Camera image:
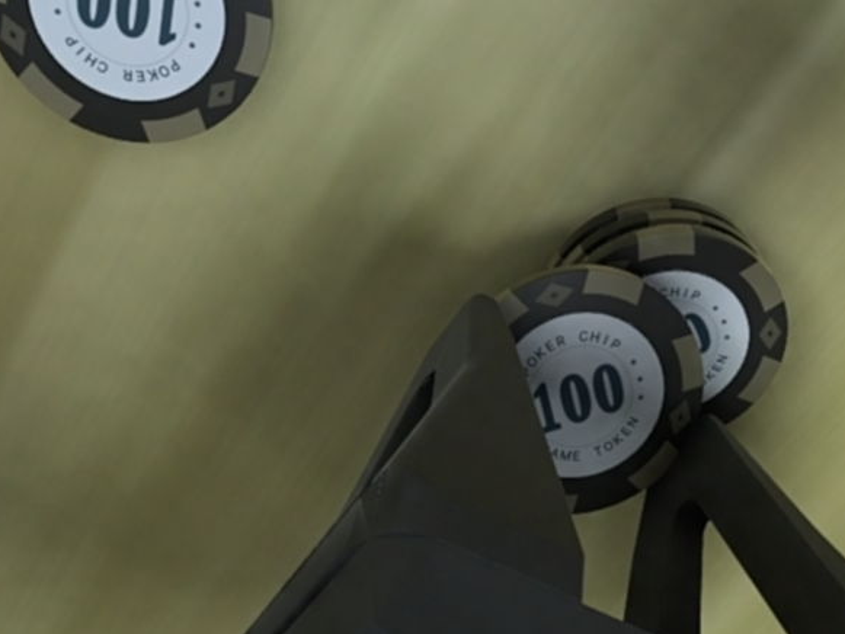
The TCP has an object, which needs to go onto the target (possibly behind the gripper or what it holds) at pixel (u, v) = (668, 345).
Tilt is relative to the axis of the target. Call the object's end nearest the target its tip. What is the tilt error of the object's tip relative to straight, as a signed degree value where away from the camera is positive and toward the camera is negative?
+9°
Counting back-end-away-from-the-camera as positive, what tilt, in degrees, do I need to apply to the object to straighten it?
9 degrees
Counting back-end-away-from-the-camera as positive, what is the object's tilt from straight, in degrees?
-9 degrees
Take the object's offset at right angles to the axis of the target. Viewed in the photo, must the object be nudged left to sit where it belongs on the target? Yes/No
No
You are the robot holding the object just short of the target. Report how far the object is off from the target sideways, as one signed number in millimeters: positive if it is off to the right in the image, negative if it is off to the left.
-16.4 mm
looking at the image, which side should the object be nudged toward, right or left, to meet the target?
right
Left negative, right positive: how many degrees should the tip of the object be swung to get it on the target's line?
10°
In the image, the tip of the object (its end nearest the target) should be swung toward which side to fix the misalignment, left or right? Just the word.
right
